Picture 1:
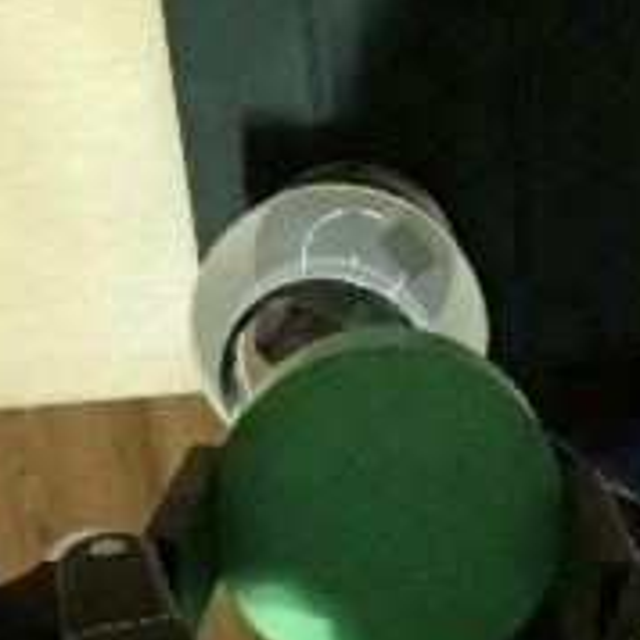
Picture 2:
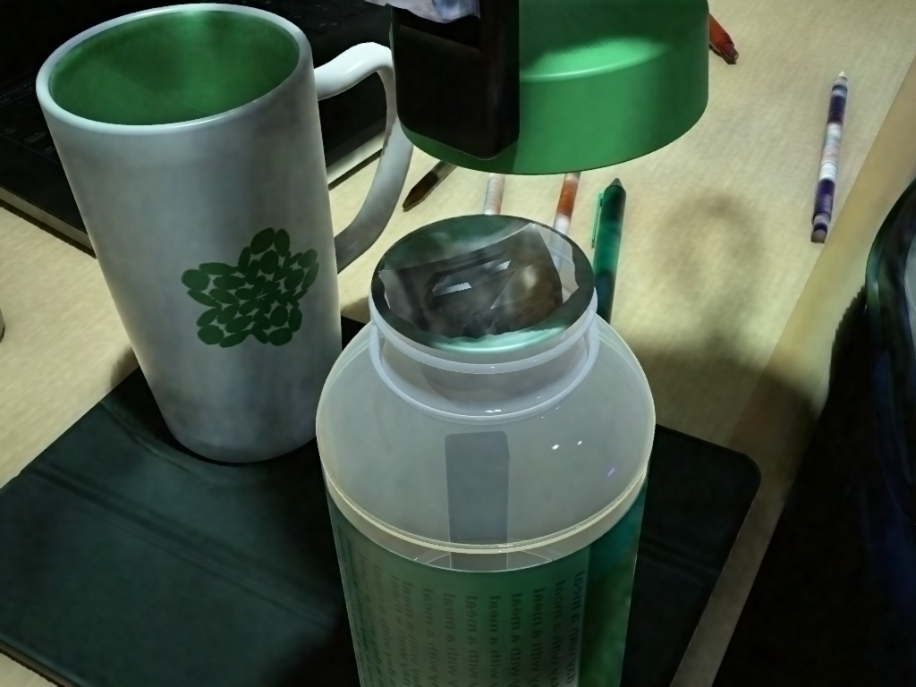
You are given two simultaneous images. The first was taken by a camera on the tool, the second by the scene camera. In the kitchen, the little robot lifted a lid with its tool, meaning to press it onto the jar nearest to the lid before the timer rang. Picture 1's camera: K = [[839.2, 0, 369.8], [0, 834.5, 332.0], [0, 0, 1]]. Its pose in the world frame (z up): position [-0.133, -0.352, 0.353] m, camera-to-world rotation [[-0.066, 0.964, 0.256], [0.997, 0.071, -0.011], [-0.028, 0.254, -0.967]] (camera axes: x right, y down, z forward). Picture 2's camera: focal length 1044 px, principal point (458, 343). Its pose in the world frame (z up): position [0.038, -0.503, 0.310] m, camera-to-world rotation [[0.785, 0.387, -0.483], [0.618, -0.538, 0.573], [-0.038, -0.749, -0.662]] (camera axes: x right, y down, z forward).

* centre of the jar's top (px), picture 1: (325, 381)
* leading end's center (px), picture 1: (386, 484)
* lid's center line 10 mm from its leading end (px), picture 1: (386, 504)
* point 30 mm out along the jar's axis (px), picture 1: (313, 429)
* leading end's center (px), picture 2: (551, 100)
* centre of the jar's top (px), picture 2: (482, 275)
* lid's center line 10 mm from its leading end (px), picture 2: (548, 52)
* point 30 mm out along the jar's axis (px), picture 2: (478, 154)
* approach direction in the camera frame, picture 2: [0.04, 0.75, 0.66]
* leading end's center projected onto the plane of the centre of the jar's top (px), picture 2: (547, 253)
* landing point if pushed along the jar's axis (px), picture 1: (387, 414)
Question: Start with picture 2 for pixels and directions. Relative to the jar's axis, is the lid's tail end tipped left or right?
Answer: left
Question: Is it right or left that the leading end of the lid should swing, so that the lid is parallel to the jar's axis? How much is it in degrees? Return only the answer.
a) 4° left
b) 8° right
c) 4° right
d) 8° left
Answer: a
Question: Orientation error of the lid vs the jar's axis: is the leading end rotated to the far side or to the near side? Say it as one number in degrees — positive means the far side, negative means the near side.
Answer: -4
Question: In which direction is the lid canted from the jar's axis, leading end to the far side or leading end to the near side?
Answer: near side
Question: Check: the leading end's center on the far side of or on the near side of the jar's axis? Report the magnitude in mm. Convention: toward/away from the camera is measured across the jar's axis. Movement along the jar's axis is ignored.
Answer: far side, 7.7 mm
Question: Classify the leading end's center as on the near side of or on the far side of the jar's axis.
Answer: far side
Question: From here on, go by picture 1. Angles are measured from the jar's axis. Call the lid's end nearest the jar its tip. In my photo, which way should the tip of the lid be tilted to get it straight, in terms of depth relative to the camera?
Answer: Toward the camera
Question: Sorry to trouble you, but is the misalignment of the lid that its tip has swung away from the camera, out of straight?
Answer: Yes
